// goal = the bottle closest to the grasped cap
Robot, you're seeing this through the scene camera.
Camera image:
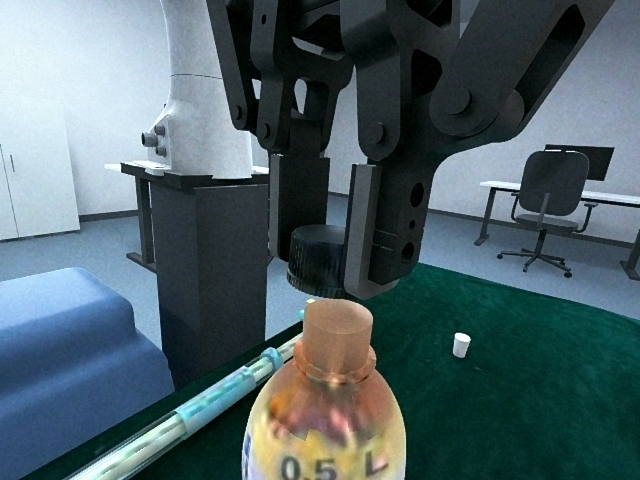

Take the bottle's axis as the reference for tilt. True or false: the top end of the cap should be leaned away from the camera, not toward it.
False
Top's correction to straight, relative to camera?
2° toward the camera.
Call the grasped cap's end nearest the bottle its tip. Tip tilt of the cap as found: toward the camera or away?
As found, the tip is tilted 2° toward the camera.
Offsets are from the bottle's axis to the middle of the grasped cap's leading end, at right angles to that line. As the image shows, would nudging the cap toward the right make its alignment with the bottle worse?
No
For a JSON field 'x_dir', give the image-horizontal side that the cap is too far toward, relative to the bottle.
left
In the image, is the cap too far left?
Yes
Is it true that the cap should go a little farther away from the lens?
No
